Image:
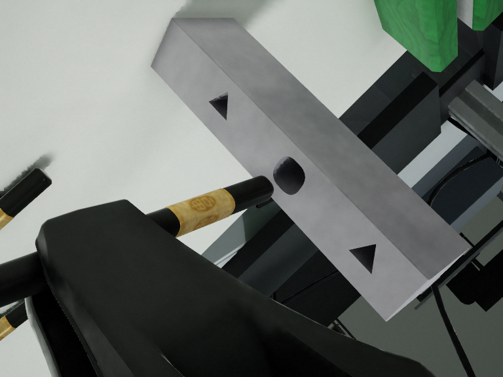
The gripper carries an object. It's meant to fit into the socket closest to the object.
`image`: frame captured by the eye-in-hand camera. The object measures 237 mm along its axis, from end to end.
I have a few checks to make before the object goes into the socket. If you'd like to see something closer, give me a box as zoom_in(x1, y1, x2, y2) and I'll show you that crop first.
zoom_in(170, 120, 300, 250)
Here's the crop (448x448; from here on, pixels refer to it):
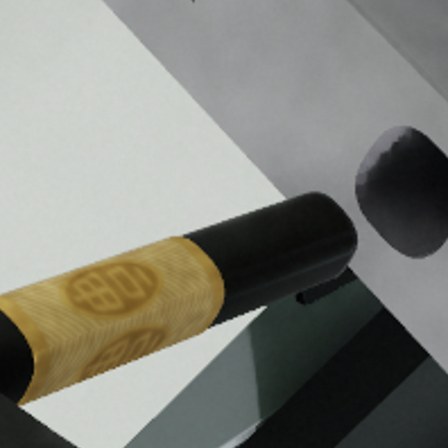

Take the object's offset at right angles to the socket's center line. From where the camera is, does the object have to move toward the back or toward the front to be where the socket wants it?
front

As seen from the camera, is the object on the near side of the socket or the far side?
far

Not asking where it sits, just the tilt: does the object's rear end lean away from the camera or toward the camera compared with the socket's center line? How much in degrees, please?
toward, 0.5 degrees

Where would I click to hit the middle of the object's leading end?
(326, 233)

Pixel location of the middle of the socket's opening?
(409, 192)

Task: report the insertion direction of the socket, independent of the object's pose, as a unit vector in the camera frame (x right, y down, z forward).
[0.63, -0.21, 0.75]

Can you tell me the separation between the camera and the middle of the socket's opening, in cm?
17.1 cm

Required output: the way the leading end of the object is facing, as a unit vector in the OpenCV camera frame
[0.62, -0.22, 0.75]

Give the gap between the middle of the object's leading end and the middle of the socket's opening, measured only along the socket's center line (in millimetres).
8.7 mm

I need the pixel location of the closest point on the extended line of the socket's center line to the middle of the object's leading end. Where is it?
(345, 213)

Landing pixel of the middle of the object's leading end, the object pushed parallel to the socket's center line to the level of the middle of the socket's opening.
(389, 211)
